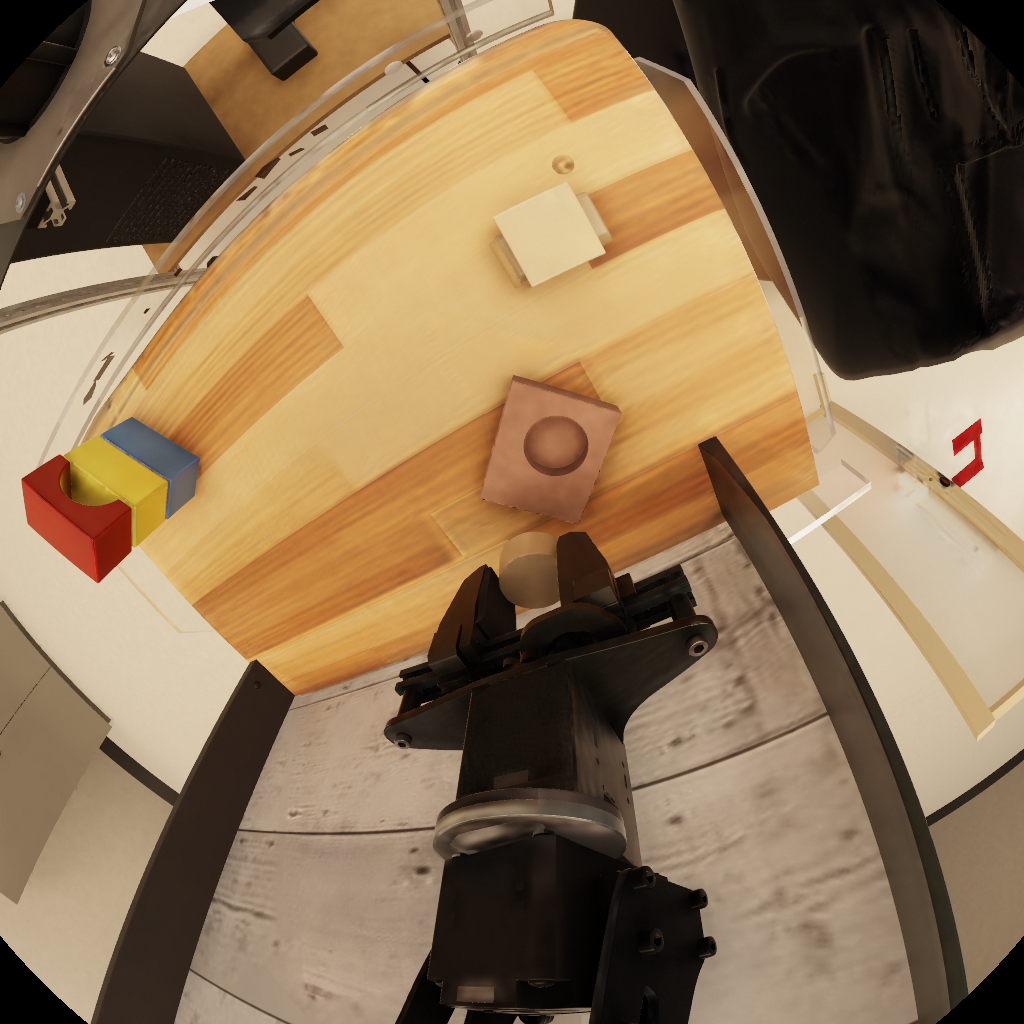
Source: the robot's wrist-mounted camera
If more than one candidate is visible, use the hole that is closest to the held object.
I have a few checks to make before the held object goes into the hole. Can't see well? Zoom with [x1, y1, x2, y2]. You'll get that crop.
[350, 390, 650, 690]
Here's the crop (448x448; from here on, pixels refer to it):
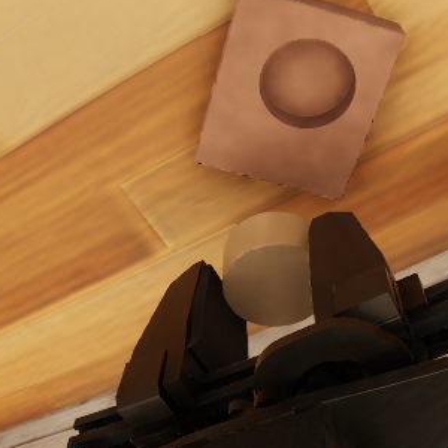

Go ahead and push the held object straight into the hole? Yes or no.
No. Swing the held object's rear end 3° left, pivoting on its leading end. Shift the held object 10.8 mm right and 33.6 mm closer to the camera. Then guide it straight in.

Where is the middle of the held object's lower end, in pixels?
(274, 253)

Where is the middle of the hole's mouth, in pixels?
(307, 84)

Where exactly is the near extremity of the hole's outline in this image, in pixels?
(306, 38)

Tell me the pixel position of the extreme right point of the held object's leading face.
(325, 249)

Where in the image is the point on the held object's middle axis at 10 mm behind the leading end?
(276, 276)

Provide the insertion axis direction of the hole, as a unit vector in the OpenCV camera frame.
[0.05, -0.49, 0.87]

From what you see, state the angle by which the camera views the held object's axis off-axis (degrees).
37

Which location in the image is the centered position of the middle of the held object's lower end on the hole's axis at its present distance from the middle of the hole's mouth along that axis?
(313, 136)

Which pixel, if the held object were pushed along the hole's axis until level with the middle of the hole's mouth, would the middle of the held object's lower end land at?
(274, 188)
